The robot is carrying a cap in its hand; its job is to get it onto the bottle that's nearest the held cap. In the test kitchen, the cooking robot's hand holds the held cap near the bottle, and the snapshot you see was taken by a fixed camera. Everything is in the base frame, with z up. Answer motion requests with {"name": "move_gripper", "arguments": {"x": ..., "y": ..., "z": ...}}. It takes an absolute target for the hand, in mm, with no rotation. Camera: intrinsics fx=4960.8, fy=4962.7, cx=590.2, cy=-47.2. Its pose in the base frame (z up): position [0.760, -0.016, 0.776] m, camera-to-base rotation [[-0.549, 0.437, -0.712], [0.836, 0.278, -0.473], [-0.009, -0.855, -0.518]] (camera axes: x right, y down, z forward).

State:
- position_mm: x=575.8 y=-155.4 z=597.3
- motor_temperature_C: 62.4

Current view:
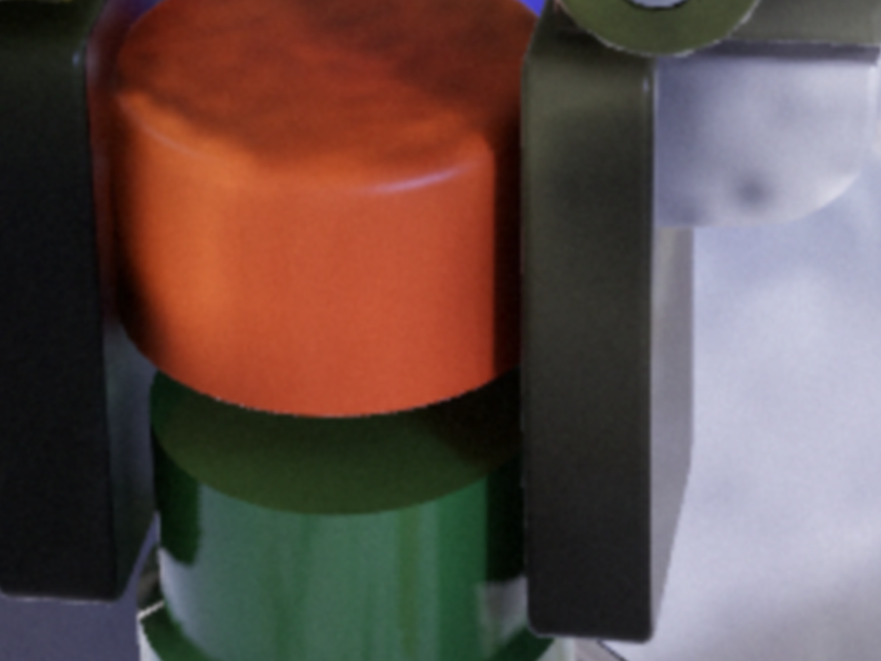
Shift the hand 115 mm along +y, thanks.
{"name": "move_gripper", "arguments": {"x": 575.8, "y": -40.4, "z": 597.3}}
